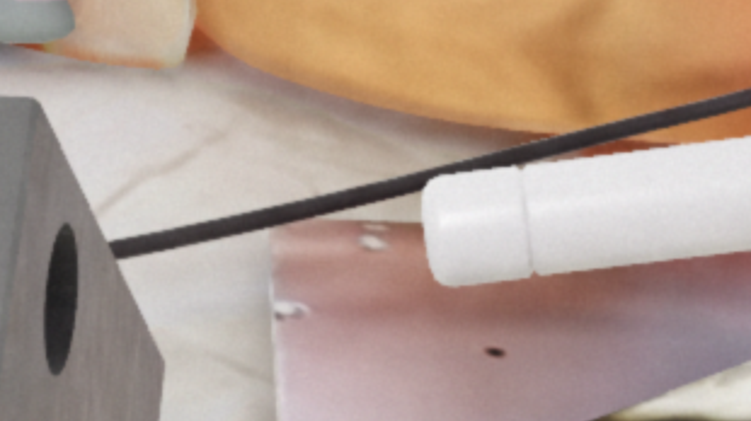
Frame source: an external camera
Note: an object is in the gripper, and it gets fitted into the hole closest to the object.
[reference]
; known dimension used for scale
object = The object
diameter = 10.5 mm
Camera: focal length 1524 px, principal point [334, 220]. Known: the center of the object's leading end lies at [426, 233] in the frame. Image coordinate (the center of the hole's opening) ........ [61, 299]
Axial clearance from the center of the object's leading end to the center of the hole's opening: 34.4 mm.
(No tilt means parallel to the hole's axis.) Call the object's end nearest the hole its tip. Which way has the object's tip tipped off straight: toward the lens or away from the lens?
Away from the lens, by 6°.
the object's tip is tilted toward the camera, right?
no
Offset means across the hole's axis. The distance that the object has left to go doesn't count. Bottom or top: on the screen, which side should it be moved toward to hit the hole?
bottom
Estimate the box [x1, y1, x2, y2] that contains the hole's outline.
[44, 223, 77, 375]
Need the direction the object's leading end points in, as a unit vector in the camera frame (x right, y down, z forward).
[-0.98, 0.12, 0.13]
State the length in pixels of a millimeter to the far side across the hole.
2.2
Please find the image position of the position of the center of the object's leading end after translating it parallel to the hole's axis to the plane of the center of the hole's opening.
[64, 212]
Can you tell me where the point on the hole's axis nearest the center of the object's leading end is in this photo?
[421, 321]
